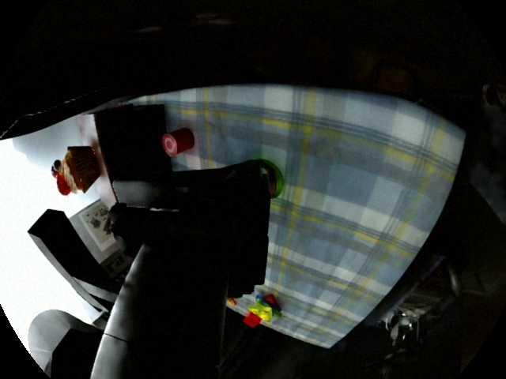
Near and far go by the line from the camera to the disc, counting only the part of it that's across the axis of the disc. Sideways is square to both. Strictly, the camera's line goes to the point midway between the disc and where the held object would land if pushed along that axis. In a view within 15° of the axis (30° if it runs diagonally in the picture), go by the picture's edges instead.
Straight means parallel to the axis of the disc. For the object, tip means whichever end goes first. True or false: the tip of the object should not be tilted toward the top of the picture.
True
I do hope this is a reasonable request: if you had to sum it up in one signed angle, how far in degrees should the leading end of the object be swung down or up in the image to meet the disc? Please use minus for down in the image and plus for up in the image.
-7°
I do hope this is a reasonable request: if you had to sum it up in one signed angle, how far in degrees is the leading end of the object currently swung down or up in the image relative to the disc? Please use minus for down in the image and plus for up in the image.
+7°
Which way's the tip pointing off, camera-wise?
Away from the camera.
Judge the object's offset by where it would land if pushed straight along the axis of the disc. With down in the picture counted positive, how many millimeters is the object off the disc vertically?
-3 mm
